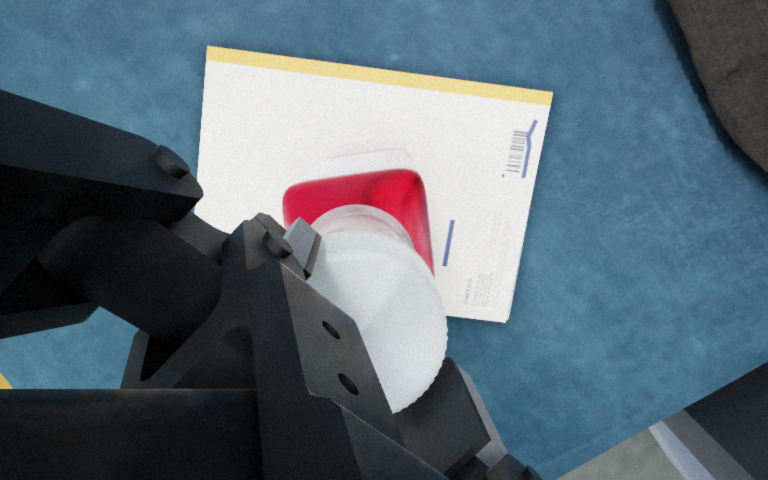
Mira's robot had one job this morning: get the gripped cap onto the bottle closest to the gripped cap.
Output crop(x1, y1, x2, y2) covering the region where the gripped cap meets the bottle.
crop(250, 180, 510, 440)
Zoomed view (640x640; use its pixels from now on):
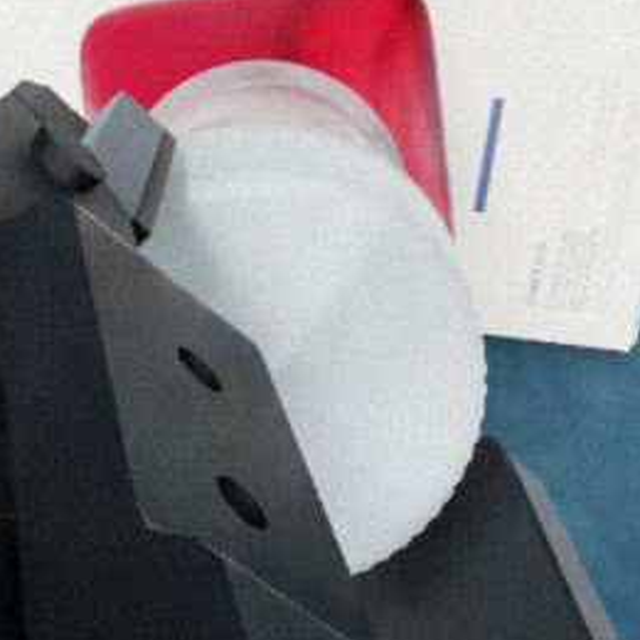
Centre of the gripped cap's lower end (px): [267, 319]
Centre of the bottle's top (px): [255, 251]
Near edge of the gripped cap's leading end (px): [295, 122]
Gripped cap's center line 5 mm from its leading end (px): [265, 338]
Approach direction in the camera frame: [0.00, -0.22, 0.97]
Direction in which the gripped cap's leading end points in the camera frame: [-0.01, -0.24, 0.97]
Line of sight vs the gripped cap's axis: 21.0 degrees
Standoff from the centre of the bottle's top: 30.6 mm
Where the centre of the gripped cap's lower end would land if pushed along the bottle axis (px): [277, 233]
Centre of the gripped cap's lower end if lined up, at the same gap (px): [241, 341]

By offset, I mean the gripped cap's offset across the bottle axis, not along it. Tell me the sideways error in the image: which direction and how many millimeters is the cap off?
Right, 2.3 mm

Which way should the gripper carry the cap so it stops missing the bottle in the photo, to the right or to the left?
It should carry it to the left.

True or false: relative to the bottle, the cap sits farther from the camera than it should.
False

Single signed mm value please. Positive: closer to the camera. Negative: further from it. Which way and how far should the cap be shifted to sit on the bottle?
-2.6

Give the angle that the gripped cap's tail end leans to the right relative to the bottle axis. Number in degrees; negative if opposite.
+0.5
